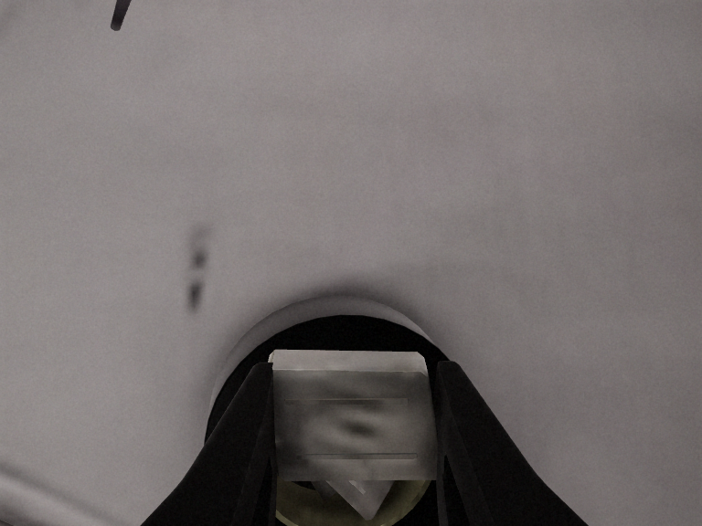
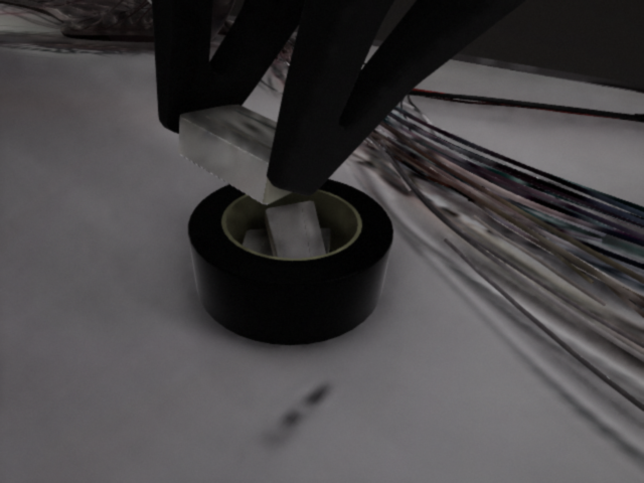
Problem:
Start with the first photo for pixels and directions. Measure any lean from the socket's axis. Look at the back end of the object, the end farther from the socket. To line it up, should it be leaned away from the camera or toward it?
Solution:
Toward it
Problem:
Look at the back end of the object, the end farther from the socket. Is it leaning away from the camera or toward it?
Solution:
Away
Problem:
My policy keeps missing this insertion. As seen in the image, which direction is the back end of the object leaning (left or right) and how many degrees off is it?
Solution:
Left, 9 degrees
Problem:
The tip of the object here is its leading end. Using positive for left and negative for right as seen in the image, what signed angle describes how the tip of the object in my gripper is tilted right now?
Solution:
-9°
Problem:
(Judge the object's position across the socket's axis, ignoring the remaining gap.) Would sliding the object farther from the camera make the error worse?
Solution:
No
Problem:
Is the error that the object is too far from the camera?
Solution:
No
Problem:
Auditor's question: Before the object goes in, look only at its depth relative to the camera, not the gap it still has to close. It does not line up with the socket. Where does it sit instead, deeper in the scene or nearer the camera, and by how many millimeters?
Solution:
Nearer the camera, 17.4 mm
